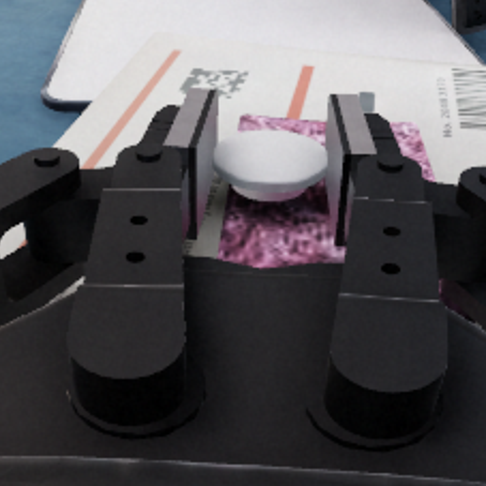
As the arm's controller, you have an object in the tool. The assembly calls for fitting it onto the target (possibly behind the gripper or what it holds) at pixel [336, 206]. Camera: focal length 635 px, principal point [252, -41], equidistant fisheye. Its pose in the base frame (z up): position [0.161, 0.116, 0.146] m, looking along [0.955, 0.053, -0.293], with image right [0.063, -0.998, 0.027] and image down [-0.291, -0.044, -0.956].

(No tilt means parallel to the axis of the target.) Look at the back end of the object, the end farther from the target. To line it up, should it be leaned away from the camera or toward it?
Toward it
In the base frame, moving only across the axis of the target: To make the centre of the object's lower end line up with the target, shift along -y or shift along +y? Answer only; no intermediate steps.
-y
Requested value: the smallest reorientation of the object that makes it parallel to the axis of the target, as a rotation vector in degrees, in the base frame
[0, -8, 0]
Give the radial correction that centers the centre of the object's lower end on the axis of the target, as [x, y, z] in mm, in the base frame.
[-4.6, -16.9, 0.0]
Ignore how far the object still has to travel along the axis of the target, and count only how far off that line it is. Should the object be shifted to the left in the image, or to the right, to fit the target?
It should be shifted to the right.
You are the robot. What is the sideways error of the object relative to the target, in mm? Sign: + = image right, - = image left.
-17.1 mm
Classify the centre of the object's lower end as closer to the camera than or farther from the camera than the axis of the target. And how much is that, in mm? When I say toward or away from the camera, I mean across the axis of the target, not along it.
3.7 mm farther
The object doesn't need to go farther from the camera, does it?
No, it doesn't.
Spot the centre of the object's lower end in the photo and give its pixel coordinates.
[269, 182]
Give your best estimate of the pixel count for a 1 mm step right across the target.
4.0
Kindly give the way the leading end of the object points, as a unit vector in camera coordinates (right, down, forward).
[-0.03, 0.99, 0.16]
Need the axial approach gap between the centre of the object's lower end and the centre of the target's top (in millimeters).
3.4
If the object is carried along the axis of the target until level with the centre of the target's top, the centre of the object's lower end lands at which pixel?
[268, 192]
